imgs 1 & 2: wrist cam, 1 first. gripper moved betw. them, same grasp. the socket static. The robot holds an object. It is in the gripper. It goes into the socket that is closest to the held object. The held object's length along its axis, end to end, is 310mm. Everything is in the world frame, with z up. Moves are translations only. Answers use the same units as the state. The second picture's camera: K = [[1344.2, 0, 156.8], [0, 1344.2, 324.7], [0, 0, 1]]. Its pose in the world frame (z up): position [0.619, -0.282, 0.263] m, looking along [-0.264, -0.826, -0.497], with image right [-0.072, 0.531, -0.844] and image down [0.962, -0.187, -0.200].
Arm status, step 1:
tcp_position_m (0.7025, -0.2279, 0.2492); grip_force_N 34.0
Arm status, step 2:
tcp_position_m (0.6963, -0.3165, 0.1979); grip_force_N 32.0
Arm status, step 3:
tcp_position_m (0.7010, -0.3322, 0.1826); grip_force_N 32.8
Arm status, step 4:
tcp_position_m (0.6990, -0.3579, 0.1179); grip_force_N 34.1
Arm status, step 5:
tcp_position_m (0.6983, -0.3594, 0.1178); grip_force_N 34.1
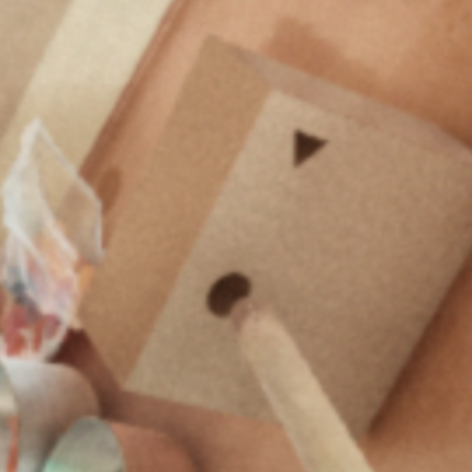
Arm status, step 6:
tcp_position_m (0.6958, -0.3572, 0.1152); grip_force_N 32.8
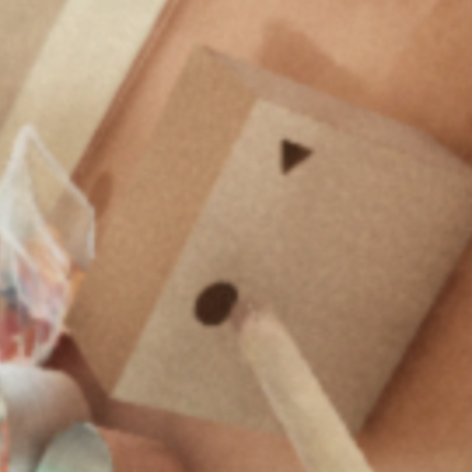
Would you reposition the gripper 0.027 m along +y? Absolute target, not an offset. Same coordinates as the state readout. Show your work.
Now at (0.6958, -0.3572, 0.1152)
Move by (0.0000, 0.0270, 0.0000)
x: 0.6958 + 0.0000 = 0.6958
y: -0.3572 + 0.0270 = -0.3302
z: 0.1152 + 0.0000 = 0.1152
Answer: (0.6958, -0.3302, 0.1152)
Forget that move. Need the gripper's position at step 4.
(0.6990, -0.3579, 0.1179)
